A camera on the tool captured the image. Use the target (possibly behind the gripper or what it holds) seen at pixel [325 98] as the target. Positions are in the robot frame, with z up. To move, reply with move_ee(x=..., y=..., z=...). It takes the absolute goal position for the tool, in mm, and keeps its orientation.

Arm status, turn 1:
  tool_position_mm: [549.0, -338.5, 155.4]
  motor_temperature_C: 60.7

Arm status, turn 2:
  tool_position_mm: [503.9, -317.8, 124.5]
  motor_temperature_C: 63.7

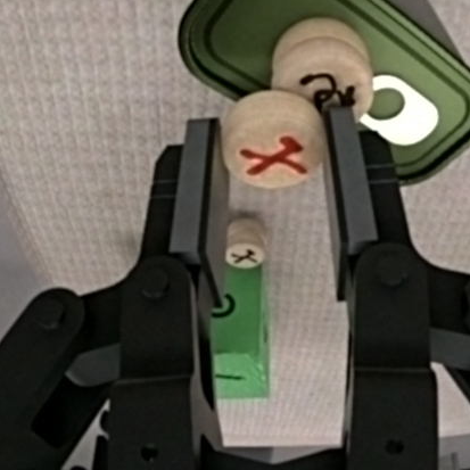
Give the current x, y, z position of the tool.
[503.9, -317.8, 124.5]

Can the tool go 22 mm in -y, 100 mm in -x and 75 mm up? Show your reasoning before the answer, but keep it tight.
Now at [503.9, -317.8, 124.5]
Move by [-100.0, -22.0, 75.0]
x: 503.9 - 100.0 = 403.9
y: -317.8 - 22.0 = -339.8
z: 124.5 + 75.0 = 199.5
So: move_ee(x=403.9, y=-339.8, z=199.5)

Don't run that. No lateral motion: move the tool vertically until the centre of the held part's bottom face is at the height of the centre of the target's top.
move_ee(x=503.9, y=-317.8, z=122.7)
